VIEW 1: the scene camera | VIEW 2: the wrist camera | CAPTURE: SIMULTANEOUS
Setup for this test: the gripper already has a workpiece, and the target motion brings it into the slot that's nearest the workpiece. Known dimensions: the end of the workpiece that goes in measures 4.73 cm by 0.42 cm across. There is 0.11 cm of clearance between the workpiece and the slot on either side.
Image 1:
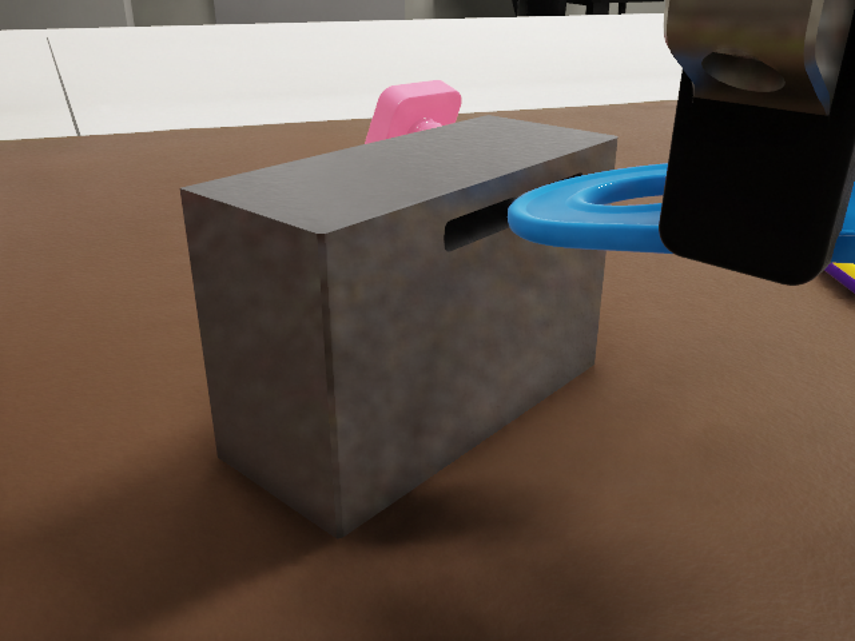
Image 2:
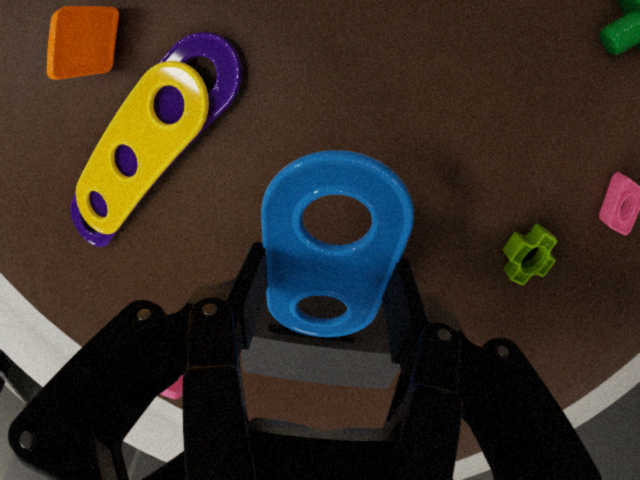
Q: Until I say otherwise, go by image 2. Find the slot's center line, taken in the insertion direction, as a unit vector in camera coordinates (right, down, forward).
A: [-0.12, 0.84, 0.53]

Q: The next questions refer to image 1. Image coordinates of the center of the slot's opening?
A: (520, 208)

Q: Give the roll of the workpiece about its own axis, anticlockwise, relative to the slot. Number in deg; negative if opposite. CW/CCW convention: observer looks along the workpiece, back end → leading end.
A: 0.7

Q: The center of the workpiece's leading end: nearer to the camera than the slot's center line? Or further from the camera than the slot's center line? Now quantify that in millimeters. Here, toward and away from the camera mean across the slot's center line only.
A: 4.2 mm nearer

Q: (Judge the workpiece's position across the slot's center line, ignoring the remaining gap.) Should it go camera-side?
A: No.

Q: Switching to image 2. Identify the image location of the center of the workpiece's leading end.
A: (317, 334)

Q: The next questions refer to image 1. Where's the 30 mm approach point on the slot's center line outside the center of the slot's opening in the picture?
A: (651, 240)

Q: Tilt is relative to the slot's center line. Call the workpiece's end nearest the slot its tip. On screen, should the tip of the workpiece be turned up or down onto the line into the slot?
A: up

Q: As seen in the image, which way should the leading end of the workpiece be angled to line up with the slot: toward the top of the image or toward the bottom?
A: top

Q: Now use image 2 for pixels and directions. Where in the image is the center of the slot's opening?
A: (311, 333)

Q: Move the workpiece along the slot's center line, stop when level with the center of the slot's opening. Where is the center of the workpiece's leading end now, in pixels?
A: (316, 339)

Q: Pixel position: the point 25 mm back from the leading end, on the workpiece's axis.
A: (321, 309)

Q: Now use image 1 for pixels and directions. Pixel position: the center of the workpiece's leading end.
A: (531, 199)

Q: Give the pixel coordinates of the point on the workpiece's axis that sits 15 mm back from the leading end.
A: (597, 199)

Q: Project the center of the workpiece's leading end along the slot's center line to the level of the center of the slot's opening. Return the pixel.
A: (512, 194)

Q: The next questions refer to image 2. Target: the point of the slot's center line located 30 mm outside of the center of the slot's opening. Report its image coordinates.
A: (317, 295)

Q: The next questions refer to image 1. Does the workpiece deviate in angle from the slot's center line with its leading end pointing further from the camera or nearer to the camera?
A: further

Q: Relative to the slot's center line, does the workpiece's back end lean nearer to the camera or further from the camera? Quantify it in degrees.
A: 2.9° nearer

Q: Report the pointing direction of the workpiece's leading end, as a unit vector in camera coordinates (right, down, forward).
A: [-0.74, -0.11, 0.66]

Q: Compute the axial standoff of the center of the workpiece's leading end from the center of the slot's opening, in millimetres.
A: 4.8
